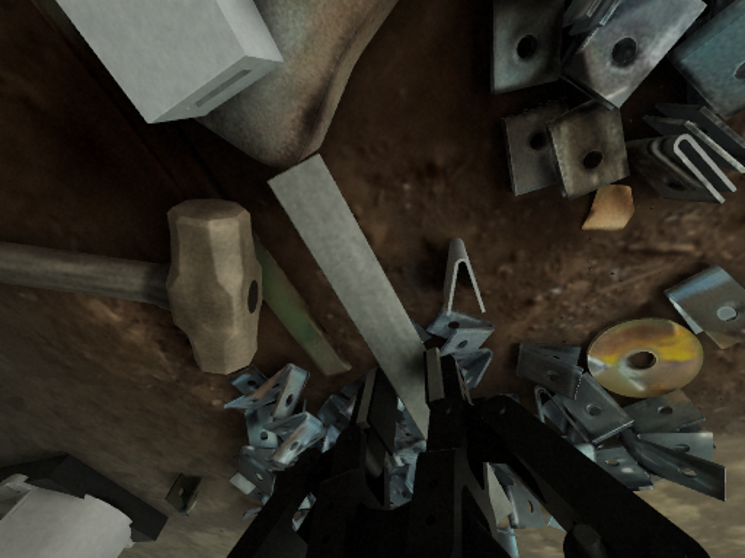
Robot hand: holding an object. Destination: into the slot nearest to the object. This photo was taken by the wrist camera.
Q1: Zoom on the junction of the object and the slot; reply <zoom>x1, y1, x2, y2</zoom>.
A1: <zoom>140, 0, 530, 390</zoom>
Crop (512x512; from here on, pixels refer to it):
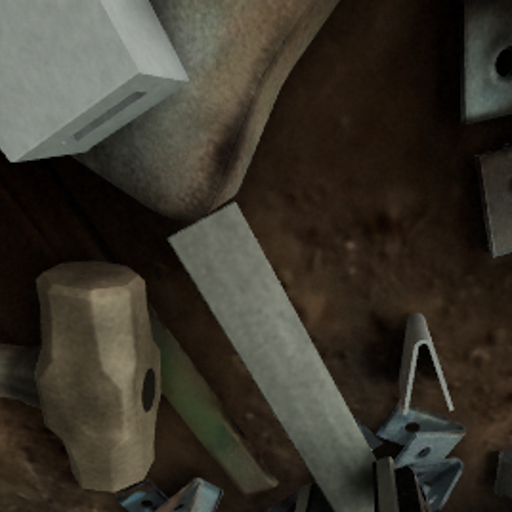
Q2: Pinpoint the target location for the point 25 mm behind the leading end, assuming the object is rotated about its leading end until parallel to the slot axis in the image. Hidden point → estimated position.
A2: [240, 288]
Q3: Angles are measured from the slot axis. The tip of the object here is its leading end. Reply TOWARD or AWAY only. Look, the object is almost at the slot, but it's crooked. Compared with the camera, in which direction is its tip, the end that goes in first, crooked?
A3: AWAY
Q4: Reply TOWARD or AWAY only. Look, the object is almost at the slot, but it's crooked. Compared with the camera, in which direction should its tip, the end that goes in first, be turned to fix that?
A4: TOWARD
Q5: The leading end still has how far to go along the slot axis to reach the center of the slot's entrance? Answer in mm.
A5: 34.9 mm
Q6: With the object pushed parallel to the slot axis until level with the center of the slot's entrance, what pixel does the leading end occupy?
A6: [132, 101]
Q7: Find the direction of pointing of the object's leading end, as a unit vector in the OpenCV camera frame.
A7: [-0.47, -0.84, -0.28]
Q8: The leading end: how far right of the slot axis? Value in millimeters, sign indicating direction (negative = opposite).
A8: 9.6
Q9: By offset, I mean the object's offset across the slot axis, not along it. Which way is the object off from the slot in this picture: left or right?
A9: right
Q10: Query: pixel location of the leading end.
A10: [201, 219]
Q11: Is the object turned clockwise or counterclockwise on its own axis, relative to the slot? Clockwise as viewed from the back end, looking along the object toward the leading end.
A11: Clockwise
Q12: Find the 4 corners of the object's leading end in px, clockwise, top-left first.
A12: [165, 237], [235, 200], [234, 202], [167, 239]
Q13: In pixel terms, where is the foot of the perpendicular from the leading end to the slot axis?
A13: [174, 234]
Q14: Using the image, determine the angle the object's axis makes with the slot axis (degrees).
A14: 10
